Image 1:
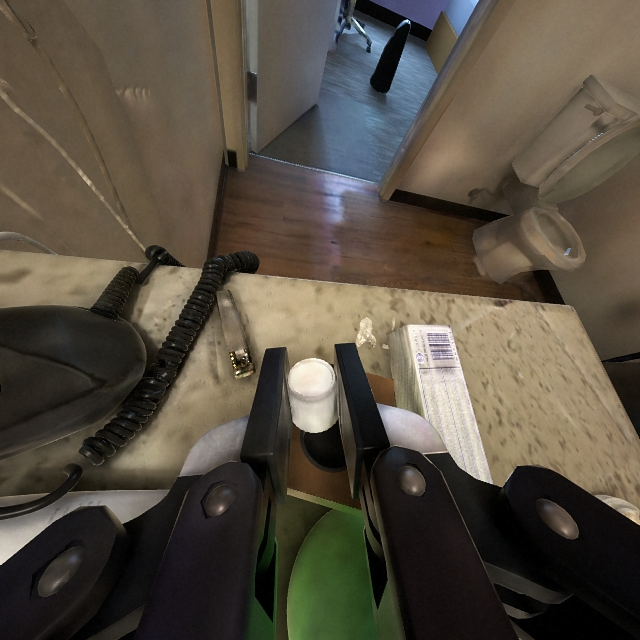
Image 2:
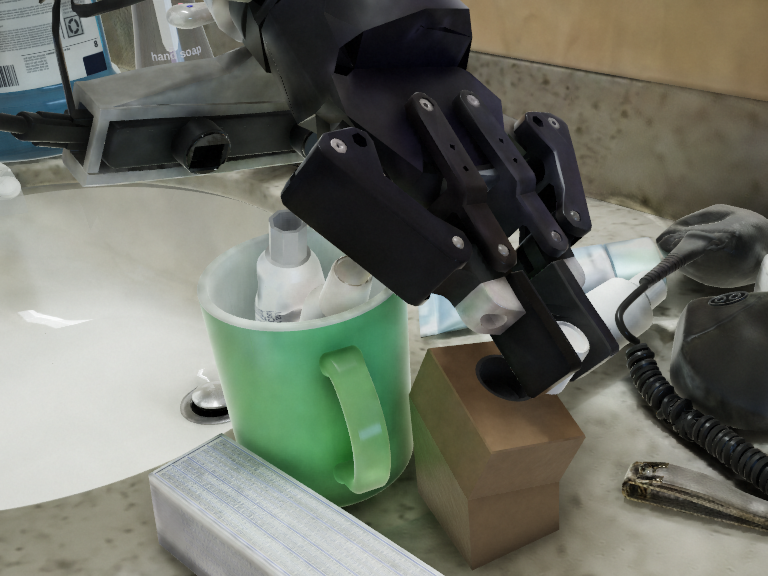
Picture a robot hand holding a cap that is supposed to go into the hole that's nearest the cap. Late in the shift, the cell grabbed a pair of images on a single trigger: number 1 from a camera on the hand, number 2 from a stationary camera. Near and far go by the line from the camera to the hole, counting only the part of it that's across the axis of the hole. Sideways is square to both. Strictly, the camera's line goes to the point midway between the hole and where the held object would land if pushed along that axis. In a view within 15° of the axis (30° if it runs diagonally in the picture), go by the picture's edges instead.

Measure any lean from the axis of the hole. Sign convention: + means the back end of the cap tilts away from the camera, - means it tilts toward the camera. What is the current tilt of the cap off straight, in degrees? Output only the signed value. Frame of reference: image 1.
+3.3

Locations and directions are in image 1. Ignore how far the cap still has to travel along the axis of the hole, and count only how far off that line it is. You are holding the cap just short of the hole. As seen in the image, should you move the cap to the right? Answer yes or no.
Yes

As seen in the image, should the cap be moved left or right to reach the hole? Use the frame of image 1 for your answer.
Right

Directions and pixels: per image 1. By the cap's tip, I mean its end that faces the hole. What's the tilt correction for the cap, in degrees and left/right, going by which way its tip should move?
8.3° left

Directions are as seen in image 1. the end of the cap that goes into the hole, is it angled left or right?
right

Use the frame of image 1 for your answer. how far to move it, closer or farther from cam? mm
closer, 5.1 mm

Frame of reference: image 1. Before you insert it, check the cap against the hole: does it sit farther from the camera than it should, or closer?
Farther
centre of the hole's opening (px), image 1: [331, 435]
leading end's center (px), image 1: [314, 407]
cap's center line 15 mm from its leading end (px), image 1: [312, 384]
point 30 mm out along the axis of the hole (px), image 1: [346, 402]
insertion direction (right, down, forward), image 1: [-0.09, 0.67, 0.73]
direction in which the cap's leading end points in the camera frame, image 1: [0.03, 0.74, 0.67]
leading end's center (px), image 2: [540, 375]
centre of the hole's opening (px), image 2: [506, 377]
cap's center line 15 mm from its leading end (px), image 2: [563, 345]
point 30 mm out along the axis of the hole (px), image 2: [538, 313]
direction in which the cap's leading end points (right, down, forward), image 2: [-0.41, 0.70, 0.58]
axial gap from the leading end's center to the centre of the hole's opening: 0.0059 m
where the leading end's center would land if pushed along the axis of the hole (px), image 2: [534, 386]
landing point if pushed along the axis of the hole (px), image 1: [313, 413]

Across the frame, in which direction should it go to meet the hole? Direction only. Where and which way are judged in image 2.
left

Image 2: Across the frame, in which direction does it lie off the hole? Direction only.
right

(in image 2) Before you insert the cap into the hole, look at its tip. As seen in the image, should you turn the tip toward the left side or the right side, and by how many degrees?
The right side, 8.3 degrees

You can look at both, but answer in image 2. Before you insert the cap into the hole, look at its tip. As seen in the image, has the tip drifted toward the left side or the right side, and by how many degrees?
The left side, 8.3 degrees
